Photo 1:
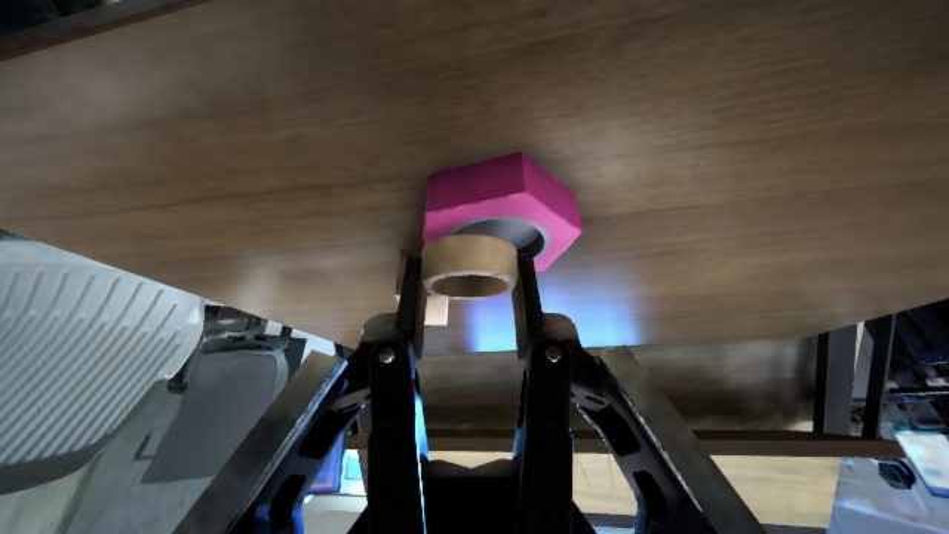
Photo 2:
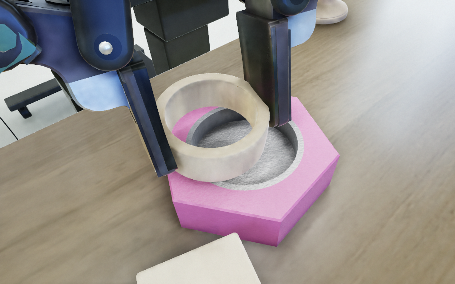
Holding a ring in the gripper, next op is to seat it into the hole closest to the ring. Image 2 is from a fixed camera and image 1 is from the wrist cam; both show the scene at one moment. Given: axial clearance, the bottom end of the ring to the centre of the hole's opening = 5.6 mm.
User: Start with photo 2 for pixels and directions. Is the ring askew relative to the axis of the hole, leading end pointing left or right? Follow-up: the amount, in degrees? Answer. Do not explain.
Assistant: Left, 3°

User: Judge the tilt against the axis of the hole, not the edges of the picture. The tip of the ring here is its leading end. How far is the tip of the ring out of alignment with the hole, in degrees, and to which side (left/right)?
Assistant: 3 degrees, left
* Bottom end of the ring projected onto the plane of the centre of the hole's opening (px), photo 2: (213, 146)

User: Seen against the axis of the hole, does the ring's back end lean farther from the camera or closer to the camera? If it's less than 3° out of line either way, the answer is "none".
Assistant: Closer

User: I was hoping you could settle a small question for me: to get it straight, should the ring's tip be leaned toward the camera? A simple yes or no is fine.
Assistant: Yes
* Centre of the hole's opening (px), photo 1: (495, 247)
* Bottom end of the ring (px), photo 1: (469, 254)
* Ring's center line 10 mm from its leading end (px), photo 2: (211, 119)
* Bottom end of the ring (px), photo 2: (212, 136)
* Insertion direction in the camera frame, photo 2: [0.05, 0.68, 0.73]
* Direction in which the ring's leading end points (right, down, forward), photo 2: [-0.01, 0.61, 0.79]

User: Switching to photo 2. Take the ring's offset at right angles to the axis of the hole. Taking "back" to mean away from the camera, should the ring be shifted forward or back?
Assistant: back
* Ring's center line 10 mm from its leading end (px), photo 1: (469, 276)
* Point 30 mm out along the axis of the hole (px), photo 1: (498, 311)
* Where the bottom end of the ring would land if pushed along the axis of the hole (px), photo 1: (469, 243)
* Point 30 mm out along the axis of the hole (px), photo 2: (243, 79)
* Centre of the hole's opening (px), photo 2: (243, 140)

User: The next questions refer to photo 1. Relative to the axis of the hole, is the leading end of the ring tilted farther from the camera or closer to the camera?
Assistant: Closer

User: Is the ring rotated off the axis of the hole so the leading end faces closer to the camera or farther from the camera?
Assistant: Closer
